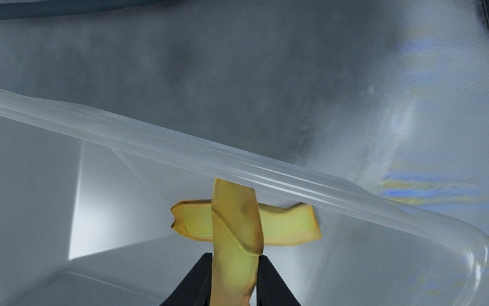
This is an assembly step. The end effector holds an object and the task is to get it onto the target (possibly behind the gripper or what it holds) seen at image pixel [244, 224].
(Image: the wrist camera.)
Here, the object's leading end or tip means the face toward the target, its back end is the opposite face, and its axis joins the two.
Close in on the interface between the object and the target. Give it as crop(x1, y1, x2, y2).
crop(100, 16, 390, 306)
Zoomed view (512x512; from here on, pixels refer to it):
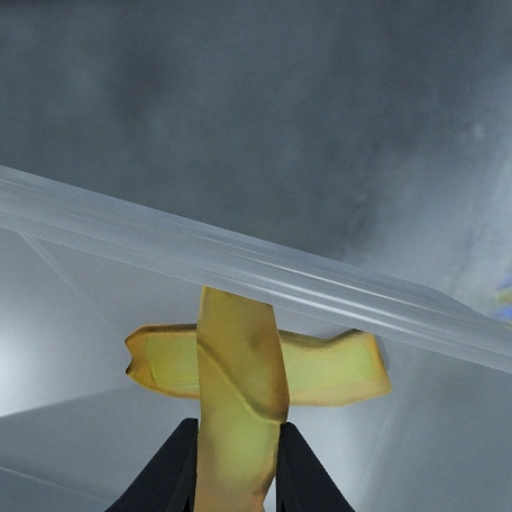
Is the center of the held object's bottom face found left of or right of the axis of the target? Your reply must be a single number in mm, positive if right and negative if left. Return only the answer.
-1
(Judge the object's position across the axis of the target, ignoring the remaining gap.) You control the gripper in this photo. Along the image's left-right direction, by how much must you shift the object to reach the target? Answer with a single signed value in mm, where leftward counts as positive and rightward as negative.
-1 mm
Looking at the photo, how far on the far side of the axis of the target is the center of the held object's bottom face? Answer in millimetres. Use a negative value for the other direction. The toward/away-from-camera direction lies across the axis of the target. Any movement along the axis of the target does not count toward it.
-2
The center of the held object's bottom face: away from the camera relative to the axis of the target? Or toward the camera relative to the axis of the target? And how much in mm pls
toward, 2 mm
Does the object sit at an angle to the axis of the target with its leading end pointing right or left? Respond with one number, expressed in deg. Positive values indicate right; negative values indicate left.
-7
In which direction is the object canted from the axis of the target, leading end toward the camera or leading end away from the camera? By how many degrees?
toward, 6°
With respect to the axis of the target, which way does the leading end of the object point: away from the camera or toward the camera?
toward
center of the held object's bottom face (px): (238, 429)
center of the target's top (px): (255, 368)
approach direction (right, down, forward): [0.10, -0.24, 0.97]
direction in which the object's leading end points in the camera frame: [-0.01, -0.35, 0.94]
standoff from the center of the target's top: 30 mm
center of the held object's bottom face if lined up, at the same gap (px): (241, 437)
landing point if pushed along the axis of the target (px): (253, 362)
